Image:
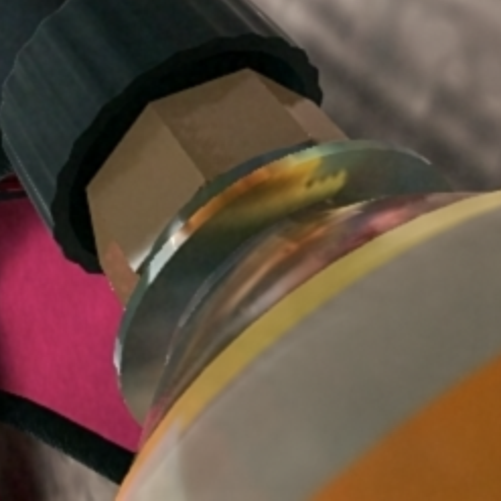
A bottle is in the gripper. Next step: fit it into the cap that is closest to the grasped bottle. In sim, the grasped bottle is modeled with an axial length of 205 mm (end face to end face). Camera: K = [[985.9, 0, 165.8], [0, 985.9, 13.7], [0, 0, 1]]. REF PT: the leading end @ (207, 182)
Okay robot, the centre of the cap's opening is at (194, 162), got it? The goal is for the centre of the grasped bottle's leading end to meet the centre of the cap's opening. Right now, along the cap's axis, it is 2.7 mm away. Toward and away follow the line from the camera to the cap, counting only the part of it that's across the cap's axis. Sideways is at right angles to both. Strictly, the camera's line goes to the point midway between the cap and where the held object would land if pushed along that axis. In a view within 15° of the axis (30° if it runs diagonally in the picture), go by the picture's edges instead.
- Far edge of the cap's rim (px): (239, 220)
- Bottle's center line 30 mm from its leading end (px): (385, 426)
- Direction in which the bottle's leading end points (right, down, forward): [-0.41, -0.48, 0.78]
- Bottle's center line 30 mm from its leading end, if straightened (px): (407, 436)
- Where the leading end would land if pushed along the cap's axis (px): (194, 164)
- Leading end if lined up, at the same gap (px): (208, 180)
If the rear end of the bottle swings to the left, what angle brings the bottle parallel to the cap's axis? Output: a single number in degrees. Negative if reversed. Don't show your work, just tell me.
-2
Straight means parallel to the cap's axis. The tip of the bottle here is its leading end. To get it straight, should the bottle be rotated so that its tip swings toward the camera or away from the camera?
Toward the camera
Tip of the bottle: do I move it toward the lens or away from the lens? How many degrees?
Toward the lens, 8°
